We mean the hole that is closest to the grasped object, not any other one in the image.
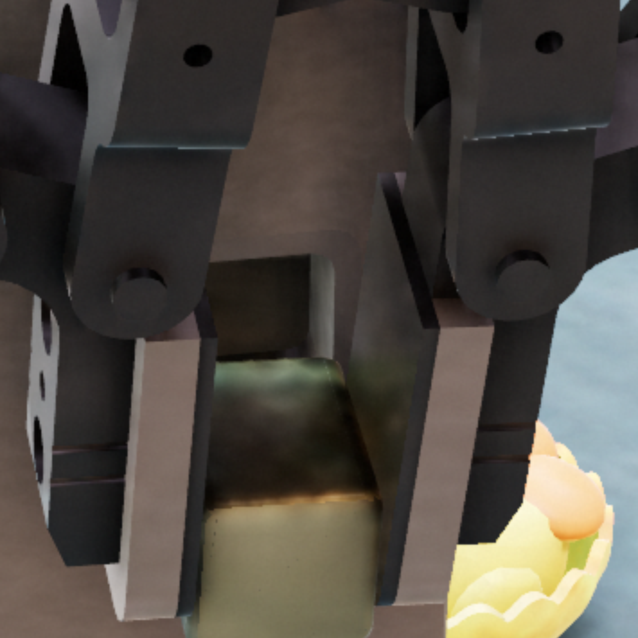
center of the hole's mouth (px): [227, 349]
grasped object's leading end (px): [244, 431]
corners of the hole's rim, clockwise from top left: [119, 269], [335, 251], [331, 426], [121, 445]
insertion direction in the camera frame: [-0.17, -0.57, 0.80]
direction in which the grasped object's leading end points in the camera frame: [-0.18, -0.58, 0.80]
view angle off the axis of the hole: 37 degrees
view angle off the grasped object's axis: 38 degrees
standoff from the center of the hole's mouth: 13 mm
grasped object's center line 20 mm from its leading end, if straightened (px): [278, 557]
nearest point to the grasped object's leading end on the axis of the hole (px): [248, 427]
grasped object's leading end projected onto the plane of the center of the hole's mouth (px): [223, 353]
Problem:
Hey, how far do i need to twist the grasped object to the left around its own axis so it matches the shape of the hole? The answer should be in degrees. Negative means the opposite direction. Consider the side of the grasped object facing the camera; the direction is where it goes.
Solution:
+3
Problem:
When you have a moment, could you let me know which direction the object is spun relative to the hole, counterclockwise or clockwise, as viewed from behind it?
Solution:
Clockwise
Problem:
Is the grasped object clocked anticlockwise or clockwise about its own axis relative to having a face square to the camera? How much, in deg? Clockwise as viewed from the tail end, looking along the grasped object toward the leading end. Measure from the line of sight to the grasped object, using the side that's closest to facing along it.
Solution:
clockwise, 16 degrees
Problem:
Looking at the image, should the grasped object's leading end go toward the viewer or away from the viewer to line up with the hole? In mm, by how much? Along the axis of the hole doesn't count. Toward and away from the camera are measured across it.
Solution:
0 mm
